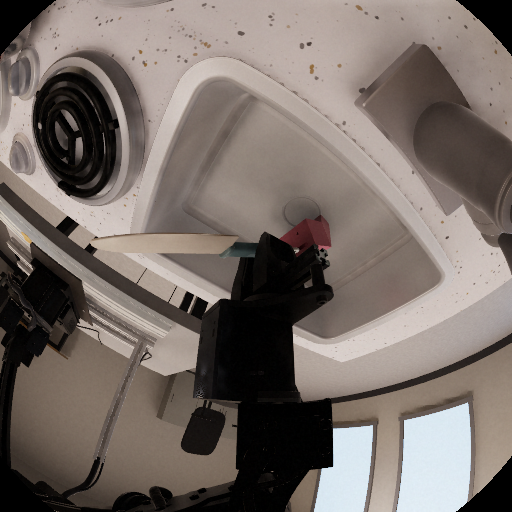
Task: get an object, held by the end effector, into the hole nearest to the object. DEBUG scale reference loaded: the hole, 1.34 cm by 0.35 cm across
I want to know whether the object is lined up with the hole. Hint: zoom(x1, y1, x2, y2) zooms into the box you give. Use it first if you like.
zoom(250, 180, 350, 280)
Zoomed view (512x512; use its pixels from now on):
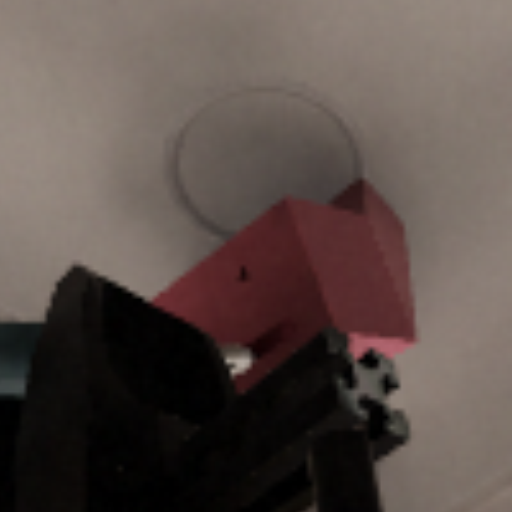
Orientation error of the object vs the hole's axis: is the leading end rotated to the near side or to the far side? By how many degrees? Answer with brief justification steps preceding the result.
If it were straight, the object would be seen about 42° from end-on
It's seen about 41° from end-on
Its back end leans 42 - 41 = 1° to the near side, so its leading end points to the far side
Answer: far side, 1°
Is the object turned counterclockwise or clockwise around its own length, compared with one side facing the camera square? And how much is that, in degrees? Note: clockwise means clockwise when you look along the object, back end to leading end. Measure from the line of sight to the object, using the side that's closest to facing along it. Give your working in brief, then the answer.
Across its leading end, its midline runs from [237, 358] to [241, 372]
Square to the camera, that would run from [240, 357] to [239, 373]
So it's rolled about 23° counterclockwise
Answer: counterclockwise, 23°
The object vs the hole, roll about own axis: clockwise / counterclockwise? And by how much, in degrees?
clockwise, 5°
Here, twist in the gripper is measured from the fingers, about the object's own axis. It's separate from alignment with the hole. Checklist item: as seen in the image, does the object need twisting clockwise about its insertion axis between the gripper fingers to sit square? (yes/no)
No
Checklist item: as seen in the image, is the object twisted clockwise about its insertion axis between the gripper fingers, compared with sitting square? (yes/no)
Yes
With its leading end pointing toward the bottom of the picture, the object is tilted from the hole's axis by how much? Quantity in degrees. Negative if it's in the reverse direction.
-1
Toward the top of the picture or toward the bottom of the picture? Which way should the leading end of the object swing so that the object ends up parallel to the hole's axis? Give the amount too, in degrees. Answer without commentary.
down, 1°
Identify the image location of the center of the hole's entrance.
[267, 342]
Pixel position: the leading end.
[239, 365]
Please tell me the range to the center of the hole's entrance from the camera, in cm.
19.7 cm
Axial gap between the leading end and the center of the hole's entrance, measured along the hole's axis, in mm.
6.4 mm
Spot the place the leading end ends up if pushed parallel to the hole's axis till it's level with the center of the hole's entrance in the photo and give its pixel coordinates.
[264, 367]
